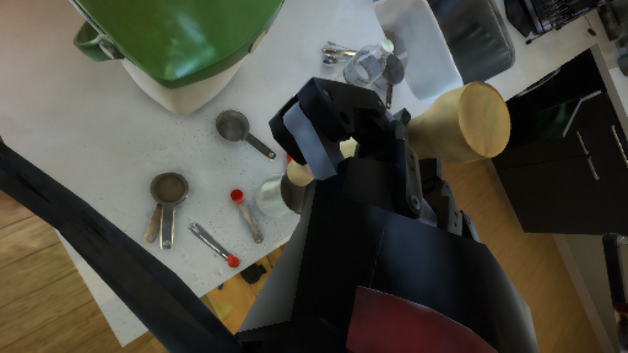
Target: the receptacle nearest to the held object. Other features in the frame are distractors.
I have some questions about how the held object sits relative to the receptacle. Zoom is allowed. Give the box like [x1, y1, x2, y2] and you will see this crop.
[220, 100, 380, 260]
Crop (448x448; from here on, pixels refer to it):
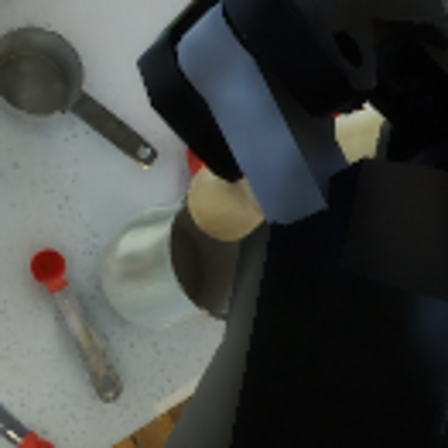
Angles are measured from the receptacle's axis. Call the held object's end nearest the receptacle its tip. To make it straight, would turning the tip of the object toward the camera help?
Yes
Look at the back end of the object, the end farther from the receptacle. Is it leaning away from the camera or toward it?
Toward it
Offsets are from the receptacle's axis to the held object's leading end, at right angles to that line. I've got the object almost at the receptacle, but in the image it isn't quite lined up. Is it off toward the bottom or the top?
top
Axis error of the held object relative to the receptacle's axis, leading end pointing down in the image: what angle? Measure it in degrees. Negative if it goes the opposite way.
-3
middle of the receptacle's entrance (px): (239, 248)
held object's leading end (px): (225, 200)
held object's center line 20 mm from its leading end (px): (238, 196)
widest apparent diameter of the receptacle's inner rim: 146 px
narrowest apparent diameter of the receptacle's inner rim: 131 px
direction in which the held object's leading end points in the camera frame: [-0.37, 0.08, 0.93]
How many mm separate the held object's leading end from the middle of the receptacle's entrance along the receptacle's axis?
Can't tell exactly at this size: about 0 to 12 mm. A closer look would settle it.
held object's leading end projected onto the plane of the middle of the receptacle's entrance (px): (223, 201)
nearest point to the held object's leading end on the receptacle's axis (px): (242, 247)
